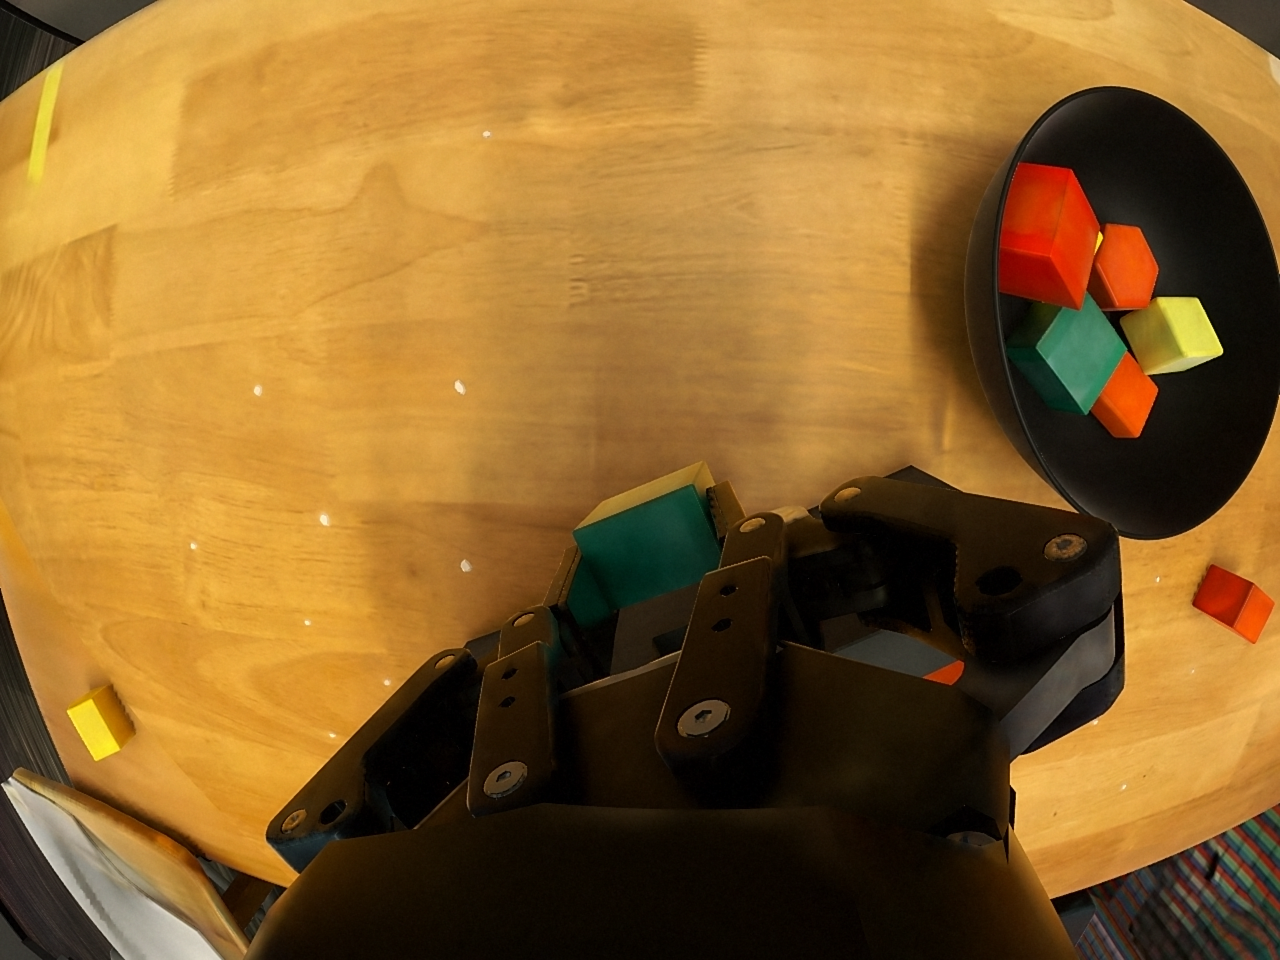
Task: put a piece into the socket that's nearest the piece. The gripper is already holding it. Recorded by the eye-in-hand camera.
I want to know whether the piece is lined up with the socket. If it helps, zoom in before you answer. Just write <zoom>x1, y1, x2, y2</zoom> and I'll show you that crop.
<zoom>530, 450, 830, 750</zoom>
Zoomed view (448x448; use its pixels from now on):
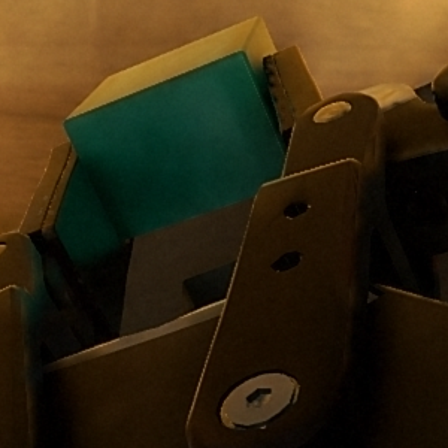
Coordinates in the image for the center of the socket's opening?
[265, 286]
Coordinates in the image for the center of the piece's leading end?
[218, 181]
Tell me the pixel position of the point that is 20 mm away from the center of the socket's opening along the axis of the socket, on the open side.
[226, 199]
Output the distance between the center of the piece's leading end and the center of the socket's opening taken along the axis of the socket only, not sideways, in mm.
24 mm
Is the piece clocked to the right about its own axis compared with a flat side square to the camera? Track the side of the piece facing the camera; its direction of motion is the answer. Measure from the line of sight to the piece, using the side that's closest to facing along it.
No
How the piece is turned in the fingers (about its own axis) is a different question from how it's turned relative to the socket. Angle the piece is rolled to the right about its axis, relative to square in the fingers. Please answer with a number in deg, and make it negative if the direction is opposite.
-8
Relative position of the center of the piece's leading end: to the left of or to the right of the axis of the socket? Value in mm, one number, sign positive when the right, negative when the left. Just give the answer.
0
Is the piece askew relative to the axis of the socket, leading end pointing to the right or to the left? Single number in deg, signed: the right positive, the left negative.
0
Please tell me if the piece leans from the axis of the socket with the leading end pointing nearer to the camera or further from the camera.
Nearer
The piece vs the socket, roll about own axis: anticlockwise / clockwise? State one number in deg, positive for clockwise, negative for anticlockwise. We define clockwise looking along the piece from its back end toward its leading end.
8
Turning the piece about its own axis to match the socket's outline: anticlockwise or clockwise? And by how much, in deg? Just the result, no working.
Anticlockwise, 8 degrees
